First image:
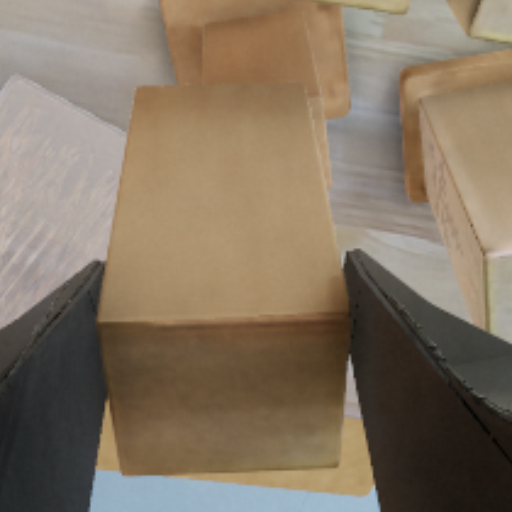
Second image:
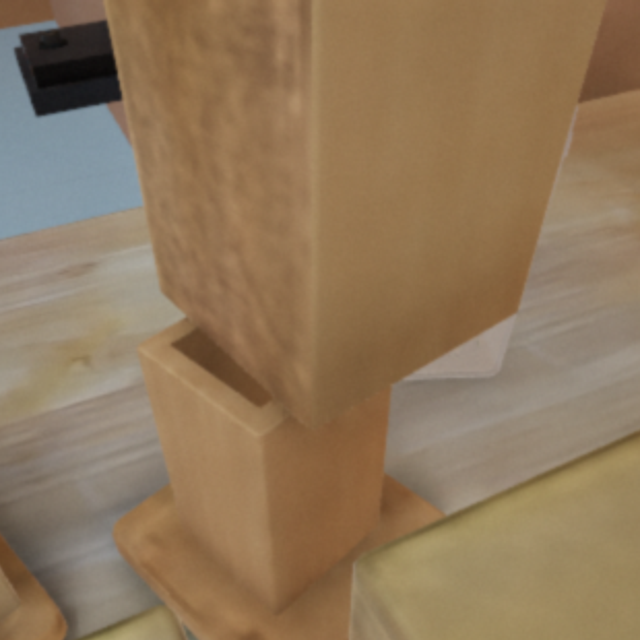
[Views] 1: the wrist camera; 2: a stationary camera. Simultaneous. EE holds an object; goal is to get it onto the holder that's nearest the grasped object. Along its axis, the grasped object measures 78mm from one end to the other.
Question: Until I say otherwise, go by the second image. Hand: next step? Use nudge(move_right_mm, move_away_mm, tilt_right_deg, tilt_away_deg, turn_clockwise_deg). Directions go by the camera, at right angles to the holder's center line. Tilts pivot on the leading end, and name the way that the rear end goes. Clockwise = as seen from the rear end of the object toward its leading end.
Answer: nudge(-11.2, -5.6, -1, 1, -8)
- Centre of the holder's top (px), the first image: [269, 152]
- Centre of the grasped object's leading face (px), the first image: [223, 154]
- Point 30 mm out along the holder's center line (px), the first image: [277, 227]
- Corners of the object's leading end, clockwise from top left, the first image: [134, 85], [306, 80], [302, 215], [147, 221]
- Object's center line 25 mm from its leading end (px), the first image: [224, 214]
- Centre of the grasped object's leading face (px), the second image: [331, 301]
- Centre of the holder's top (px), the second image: [264, 340]
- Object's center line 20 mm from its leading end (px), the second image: [334, 188]
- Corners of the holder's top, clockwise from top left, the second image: [131, 345], [269, 266], [401, 334], [257, 439]
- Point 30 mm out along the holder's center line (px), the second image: [250, 162]
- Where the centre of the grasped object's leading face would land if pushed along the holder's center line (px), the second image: [331, 316]
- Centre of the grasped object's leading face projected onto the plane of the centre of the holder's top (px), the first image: [222, 147]
